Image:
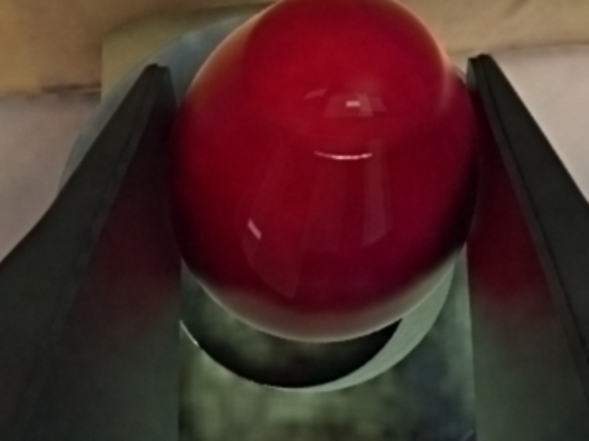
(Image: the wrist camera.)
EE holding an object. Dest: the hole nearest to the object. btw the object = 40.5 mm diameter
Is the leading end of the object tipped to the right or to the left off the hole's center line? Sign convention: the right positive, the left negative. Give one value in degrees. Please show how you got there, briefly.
Leading end at (316, 201)
30 mm back along its center line: (337, 102)
If it were straight, that would be at (353, 131)
The difference has a component of 15.2 px to the left
At about 9.83 px/mm, that's 15.2 / 9.83 = 1.5 mm
Its back end leans asin(1.5 / 30) = 3° that way, so its leading end points to the right
=> +3
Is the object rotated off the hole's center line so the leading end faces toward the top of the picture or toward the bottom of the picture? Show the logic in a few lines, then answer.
Leading end at (316, 201)
30 mm back along its center line: (337, 102)
If it were straight, that would be at (353, 131)
The difference has a component of 28.3 px toward the top of the picture
At about 9.31 px/mm, that's 28.3 / 9.31 = 3.0 mm
Its back end leans asin(3.0 / 30) = 6° that way, so its leading end points toward the bottom of the picture
=> Down
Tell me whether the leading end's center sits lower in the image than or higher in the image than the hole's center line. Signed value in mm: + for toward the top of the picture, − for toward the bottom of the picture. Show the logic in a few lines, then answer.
Leading end at (316, 201), hole at (308, 238)
Gap along the axis ≈ 4.9 mm
Pushed straight in, it lands at (312, 209)
Its miss has a component of 28.6 px toward the top of the picture
Scale that way ≈ 6.71 px/mm
Offset = 28.6 / 6.71 = 4.3 mm
=> +4.3
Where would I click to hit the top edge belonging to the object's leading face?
(316, 76)
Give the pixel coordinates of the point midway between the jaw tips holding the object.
(322, 97)
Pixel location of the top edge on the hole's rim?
(309, 95)
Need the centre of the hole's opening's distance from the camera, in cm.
10.4 cm
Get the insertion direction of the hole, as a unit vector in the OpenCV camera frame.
[-0.13, 0.30, 0.94]
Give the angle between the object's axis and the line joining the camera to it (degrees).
20
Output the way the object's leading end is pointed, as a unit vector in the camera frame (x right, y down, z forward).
[-0.08, 0.40, 0.91]
